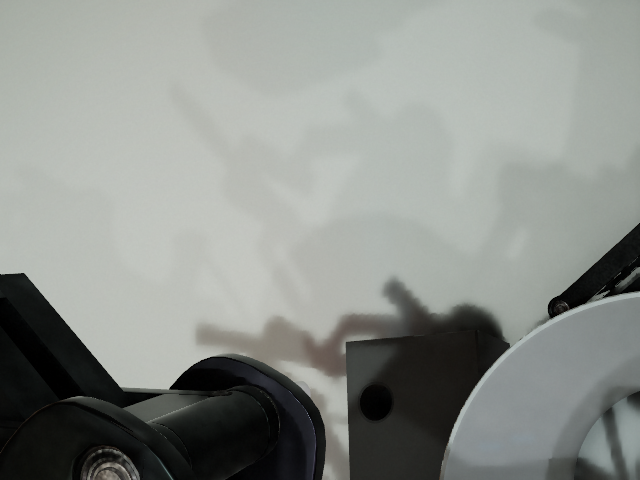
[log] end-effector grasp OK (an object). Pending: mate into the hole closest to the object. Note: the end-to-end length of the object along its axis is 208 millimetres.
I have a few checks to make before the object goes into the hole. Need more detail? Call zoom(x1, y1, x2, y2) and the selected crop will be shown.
zoom(250, 300, 430, 480)
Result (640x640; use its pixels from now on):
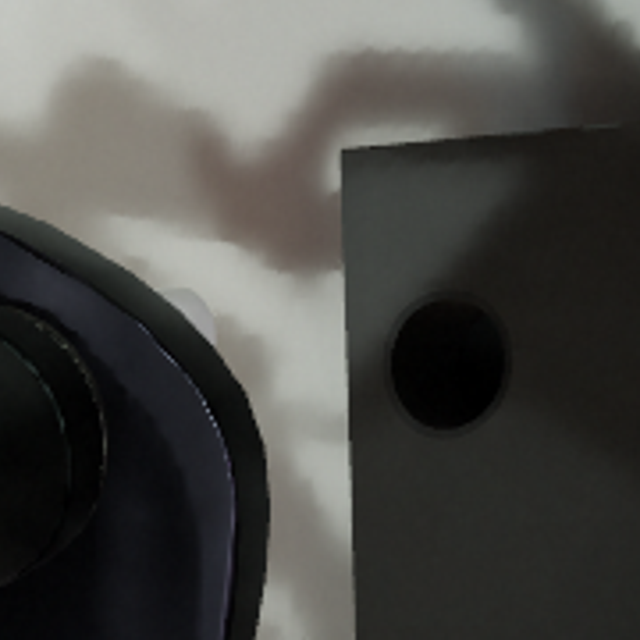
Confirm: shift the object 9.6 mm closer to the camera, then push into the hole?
Not yet. Swing the object's tail end 8 degrees up in the image and 7 degrees closer to the camera, pivoting on its leading end. Then make that move, and slide it straight in.
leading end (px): (177, 338)
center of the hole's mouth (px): (447, 364)
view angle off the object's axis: 38 degrees
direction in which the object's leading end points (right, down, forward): [0.59, 0.09, 0.80]
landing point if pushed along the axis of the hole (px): (345, 353)
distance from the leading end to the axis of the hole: 9.6 mm
